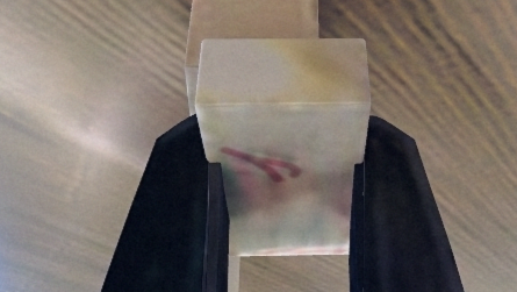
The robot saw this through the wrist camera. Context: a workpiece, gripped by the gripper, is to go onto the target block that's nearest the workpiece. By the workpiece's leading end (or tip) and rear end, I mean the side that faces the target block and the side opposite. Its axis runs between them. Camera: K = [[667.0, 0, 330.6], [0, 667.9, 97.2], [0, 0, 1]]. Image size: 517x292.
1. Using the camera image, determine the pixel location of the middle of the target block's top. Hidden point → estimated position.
(251, 107)

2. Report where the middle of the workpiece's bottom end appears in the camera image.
(287, 131)

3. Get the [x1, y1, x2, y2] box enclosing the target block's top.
[182, 65, 320, 142]

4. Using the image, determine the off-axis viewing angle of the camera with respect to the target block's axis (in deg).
55 deg

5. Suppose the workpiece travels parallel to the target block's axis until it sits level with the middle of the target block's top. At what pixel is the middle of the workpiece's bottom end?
(287, 93)

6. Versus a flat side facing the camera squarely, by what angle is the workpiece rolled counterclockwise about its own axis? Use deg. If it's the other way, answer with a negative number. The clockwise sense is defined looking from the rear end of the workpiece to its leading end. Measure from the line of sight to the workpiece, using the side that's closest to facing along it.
1

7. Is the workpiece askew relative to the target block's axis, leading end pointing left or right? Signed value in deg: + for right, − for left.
0

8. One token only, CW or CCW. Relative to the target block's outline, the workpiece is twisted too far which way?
CCW

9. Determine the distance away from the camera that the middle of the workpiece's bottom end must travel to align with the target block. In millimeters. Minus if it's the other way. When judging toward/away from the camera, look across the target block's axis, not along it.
6

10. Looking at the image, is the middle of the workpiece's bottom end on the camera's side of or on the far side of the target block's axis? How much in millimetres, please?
camera's side, 6 mm

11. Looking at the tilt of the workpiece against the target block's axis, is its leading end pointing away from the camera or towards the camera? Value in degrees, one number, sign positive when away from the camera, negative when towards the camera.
1

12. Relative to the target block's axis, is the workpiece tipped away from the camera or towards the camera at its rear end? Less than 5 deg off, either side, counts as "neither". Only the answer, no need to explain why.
neither
